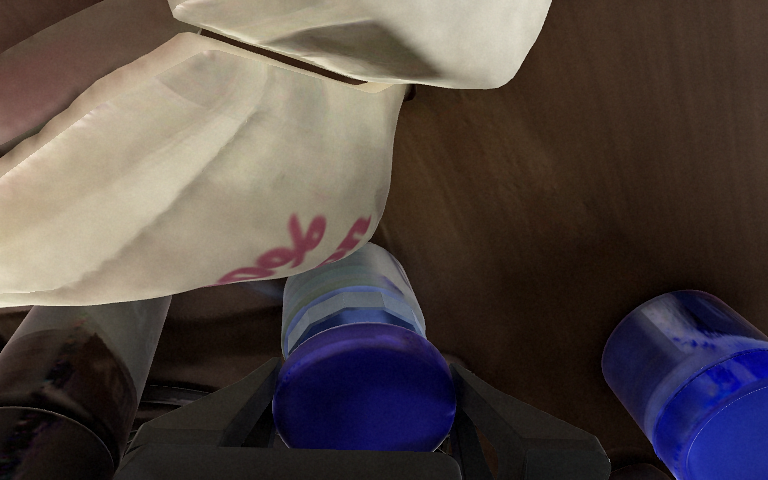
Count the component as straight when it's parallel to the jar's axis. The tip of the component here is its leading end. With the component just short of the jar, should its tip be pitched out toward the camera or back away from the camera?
Out toward the camera
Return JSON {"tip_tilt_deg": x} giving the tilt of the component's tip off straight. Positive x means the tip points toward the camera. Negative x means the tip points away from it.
{"tip_tilt_deg": -2}
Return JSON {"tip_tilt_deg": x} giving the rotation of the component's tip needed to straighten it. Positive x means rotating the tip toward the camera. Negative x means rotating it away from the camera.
{"tip_tilt_deg": 2}
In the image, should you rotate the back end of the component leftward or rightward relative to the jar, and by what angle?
Rightward, 6°
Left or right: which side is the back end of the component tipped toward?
Left
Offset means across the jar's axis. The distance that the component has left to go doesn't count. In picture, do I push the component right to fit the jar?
No
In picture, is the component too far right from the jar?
Yes
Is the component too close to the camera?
Yes.
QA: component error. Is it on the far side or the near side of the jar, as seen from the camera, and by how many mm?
Near side, 3.5 mm
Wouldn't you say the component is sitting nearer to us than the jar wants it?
Yes
